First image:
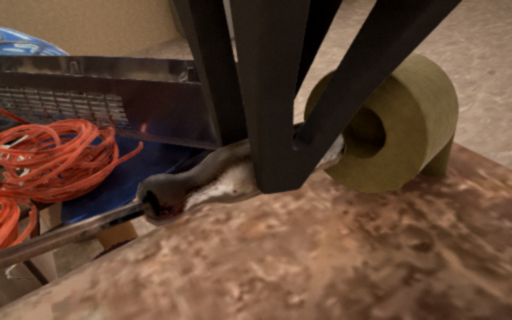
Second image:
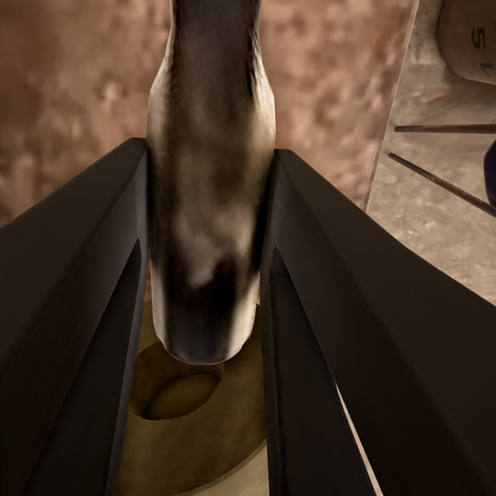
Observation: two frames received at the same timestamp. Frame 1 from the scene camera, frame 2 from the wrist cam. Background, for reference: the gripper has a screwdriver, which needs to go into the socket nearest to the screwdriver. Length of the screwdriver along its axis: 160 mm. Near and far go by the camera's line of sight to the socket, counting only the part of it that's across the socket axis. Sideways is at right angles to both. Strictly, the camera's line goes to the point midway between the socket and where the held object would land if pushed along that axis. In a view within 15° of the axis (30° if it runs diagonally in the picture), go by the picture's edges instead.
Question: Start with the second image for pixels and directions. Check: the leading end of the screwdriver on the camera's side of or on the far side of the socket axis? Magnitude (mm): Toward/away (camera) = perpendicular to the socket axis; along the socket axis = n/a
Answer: 1 mm to the far side

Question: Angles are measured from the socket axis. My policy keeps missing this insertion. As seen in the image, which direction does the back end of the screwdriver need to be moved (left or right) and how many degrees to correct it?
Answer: Left, 14 degrees

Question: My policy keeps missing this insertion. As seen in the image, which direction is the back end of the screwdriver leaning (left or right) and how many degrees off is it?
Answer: Right, 14 degrees

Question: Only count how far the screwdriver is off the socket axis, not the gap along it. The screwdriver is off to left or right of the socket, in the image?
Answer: Right
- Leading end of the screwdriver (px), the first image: (332, 138)
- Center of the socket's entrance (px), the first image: (358, 132)
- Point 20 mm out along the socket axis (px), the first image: (327, 151)
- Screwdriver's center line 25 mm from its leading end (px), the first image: (277, 159)
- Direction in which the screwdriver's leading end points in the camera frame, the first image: [0.82, -0.29, 0.49]
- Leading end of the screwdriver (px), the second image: (203, 340)
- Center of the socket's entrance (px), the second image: (172, 373)
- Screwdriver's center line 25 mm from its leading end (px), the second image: (206, 226)
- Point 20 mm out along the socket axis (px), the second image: (140, 297)
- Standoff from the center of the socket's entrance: 5 mm
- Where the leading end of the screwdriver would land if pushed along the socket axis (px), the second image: (209, 356)
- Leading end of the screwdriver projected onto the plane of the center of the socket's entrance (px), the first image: (339, 134)

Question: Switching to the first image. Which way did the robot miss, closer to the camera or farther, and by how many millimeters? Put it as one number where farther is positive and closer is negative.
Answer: +7 mm

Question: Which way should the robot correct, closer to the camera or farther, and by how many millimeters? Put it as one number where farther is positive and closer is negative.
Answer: -7 mm
